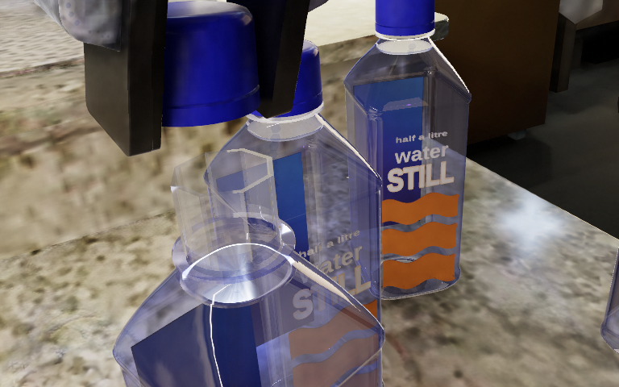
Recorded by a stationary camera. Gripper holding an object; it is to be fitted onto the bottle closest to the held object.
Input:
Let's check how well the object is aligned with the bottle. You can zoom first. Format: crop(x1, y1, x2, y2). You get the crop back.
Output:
crop(50, 0, 350, 300)
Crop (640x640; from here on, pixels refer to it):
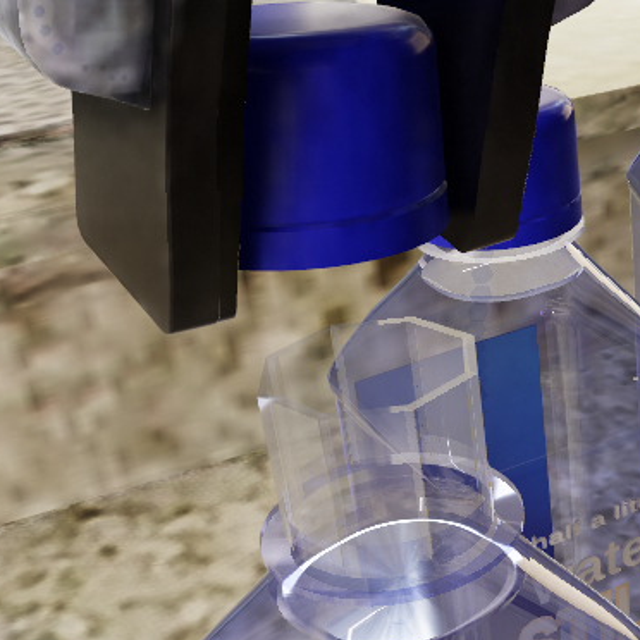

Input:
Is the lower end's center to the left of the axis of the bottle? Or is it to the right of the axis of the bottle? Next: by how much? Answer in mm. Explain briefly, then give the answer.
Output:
Lower end at (306, 226), bottle at (369, 364)
Gap along the axis ≈ 15.6 mm
Pushed straight on, it lands at (327, 352)
Its miss has a component of 39.5 px to the left
Scale that way ≈ 8.76 px/mm
Offset = 39.5 / 8.76 = 4.5 mm
Final answer: 4.5 mm left

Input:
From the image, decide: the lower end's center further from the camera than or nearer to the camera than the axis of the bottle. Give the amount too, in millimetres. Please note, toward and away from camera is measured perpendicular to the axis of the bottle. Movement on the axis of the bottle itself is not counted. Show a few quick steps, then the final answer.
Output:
Lower end at (306, 226), bottle at (369, 364)
Gap along the axis ≈ 15.6 mm
Pushed straight on, it lands at (327, 352)
Its miss has a component of 18.7 px further from the camera
Scale that way ≈ 3.71 px/mm
Offset = 18.7 / 3.71 = 5.0 mm
Final answer: 5.0 mm further

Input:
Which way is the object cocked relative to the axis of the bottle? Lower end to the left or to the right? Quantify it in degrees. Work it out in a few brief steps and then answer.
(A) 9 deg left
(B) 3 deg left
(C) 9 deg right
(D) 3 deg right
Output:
Lower end at (306, 226)
20 mm back along its center line: (287, 41)
If it were straight, that would be at (276, 45)
The difference has a component of 11.0 px to the right
At about 9.7 px/mm, that's 11.0 / 9.7 = 1.1 mm
Its upper end leans asin(1.1 / 20) = 3° that way, so its lower end points to the left
Final answer: B

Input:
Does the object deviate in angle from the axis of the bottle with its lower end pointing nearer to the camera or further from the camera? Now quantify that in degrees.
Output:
4 deg nearer

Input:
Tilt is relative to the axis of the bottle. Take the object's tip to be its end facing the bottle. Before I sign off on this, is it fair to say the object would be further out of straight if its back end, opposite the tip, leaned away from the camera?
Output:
Yes
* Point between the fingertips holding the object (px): (304, 237)
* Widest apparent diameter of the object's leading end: 288 px
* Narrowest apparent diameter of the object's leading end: 79 px
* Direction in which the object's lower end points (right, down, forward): [0.02, 0.91, 0.41]
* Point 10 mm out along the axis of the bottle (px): (357, 283)
